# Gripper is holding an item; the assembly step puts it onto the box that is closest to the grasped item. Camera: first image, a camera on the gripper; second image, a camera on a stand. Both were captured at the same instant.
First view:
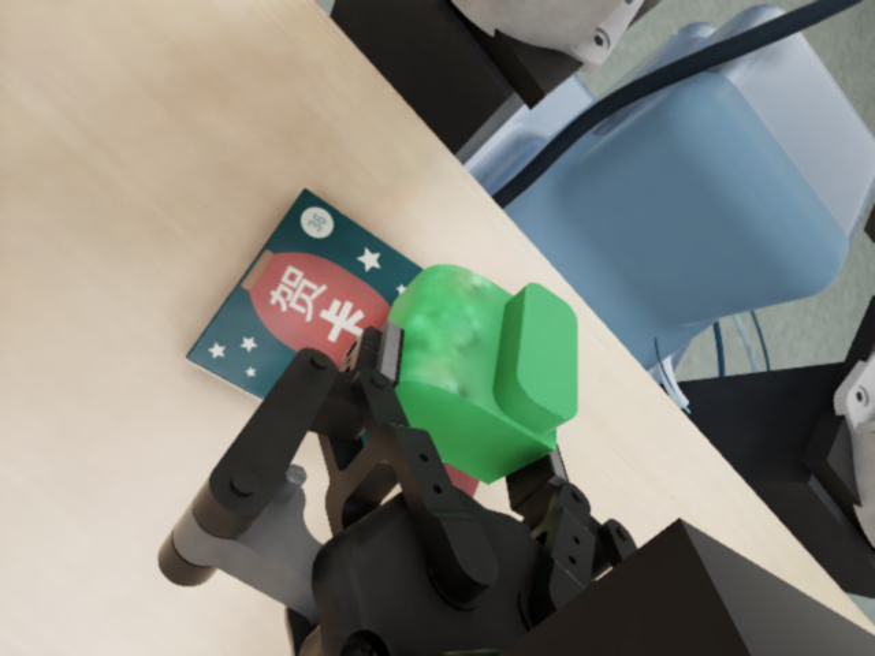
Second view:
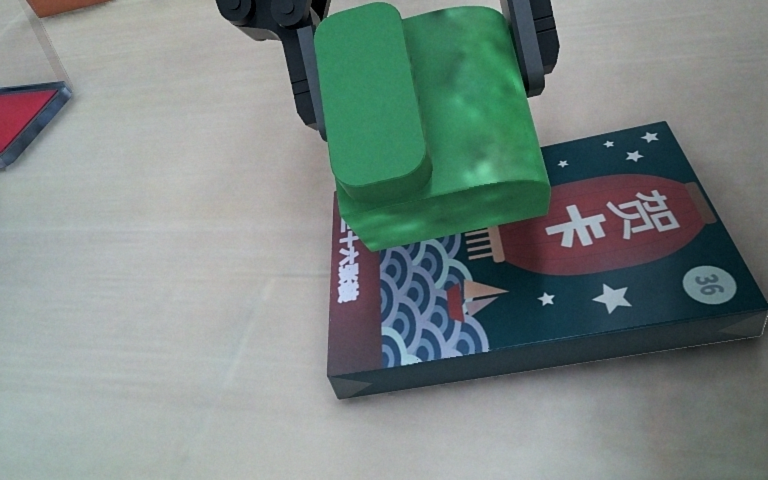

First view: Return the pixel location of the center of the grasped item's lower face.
(438, 387)

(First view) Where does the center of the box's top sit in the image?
(386, 349)

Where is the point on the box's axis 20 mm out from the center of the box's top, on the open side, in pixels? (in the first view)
(401, 342)

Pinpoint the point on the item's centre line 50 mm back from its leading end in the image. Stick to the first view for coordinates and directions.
(515, 325)

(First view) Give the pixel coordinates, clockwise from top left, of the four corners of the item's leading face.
(394, 300), (504, 368), (488, 486), (351, 413)

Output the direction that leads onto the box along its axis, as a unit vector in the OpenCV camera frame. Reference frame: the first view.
[-0.42, 0.19, 0.89]

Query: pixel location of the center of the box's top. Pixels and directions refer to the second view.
(510, 237)

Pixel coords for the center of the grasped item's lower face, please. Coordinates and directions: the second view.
(441, 154)

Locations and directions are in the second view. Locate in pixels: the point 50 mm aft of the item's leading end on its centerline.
(419, 79)

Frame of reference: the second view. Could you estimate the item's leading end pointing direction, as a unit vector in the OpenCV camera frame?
[0.21, 0.29, 0.93]

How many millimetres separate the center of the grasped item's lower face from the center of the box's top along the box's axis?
36.2 mm

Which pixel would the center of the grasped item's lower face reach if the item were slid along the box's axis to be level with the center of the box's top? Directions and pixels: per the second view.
(457, 220)

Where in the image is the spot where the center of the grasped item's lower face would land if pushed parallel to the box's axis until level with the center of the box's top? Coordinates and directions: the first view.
(406, 394)

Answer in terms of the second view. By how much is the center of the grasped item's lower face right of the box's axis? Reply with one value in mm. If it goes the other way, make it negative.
-18.9

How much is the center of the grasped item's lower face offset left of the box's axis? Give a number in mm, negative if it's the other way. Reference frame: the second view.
18.9

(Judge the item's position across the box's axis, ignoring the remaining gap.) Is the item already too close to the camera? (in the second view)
No

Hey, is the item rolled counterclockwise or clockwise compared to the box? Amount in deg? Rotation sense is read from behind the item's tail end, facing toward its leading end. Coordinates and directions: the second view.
counterclockwise, 1.4°

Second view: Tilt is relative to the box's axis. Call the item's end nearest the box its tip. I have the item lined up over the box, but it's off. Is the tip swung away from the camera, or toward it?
Away from the camera.

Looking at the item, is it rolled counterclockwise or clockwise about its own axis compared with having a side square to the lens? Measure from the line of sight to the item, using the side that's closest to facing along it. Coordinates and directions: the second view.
clockwise
